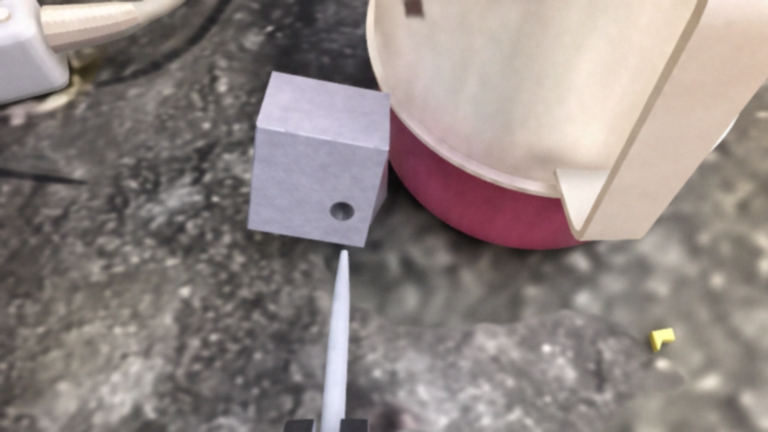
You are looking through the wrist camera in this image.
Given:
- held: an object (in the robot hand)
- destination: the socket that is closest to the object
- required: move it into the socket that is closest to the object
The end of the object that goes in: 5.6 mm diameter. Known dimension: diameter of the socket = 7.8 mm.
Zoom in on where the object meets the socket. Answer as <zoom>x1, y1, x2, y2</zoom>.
<zoom>280, 180, 460, 360</zoom>
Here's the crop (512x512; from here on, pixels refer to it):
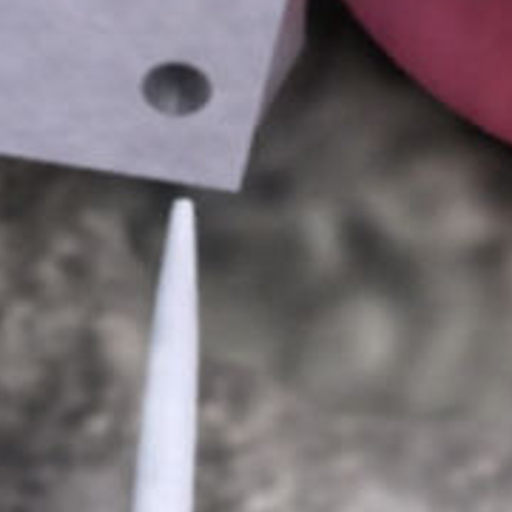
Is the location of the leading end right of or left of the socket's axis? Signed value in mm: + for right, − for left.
2.1
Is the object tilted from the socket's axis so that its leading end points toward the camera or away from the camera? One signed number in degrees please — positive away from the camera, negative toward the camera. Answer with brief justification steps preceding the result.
If it were straight, the object would be seen about 44° from end-on
It's seen about 46° from end-on
Its back end leans 46 - 44 = 2° away from the camera, so its leading end points toward the camera
Answer: -2
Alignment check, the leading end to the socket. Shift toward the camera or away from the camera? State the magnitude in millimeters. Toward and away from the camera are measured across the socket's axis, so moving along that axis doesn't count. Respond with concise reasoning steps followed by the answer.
Leading end at (183, 206), socket at (176, 89)
Gap along the axis ≈ 10.3 mm
Pushed straight in, it lands at (188, 147)
Its miss has a component of 56.6 px away from the camera
Scale that way ≈ 6.24 px/mm
Offset = 56.6 / 6.24 = 9.1 mm
Answer: 9.1 mm toward
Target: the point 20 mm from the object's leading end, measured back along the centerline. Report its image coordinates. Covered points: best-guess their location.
(174, 337)
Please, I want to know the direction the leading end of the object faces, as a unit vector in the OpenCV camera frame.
[0.00, -0.68, 0.73]
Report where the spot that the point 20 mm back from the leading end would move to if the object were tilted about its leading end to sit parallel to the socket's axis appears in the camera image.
(171, 333)
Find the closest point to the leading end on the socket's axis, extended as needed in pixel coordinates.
(170, 147)
